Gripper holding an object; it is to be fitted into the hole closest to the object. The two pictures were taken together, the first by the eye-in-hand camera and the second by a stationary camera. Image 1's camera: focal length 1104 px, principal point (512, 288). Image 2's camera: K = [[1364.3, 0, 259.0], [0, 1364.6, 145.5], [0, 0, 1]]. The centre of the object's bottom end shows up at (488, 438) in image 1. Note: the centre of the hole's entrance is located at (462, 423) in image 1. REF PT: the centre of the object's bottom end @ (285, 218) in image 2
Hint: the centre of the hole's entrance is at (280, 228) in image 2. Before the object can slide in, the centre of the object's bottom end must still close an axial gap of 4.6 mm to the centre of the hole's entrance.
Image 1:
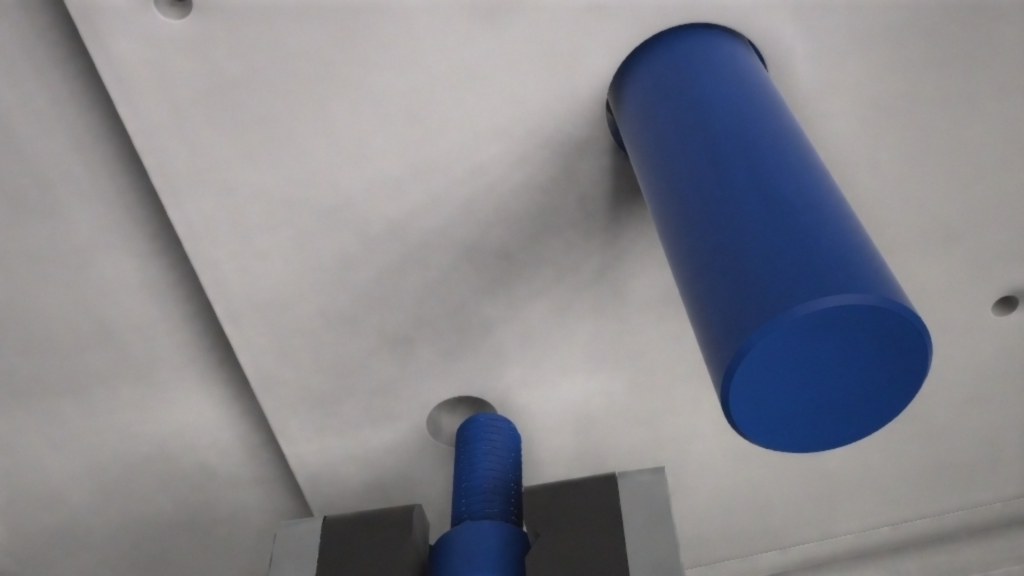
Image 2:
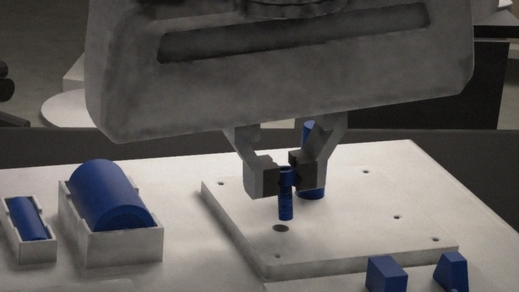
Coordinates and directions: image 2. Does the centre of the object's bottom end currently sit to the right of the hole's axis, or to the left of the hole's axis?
Right

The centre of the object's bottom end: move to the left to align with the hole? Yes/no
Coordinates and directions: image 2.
Yes
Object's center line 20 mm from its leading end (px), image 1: (486, 562)

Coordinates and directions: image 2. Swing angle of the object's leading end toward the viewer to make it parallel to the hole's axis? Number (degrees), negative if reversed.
-4.9

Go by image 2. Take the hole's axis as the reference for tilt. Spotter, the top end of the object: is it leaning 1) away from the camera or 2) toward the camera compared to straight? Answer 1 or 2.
1

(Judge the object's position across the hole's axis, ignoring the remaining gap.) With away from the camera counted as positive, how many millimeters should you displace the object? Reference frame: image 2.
-2 mm

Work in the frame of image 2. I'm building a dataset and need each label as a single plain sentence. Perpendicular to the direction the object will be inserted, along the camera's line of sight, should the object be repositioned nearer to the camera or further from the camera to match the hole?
It should be repositioned nearer to the camera.
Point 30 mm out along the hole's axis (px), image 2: (285, 176)
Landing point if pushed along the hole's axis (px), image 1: (484, 411)
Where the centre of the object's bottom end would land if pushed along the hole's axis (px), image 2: (285, 226)
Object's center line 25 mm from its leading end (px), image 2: (284, 173)

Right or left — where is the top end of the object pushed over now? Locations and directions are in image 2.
It is pushed over to the left.

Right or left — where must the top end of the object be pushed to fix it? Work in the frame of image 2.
It must be pushed to the right.
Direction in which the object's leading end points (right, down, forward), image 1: [-0.01, -0.53, 0.85]
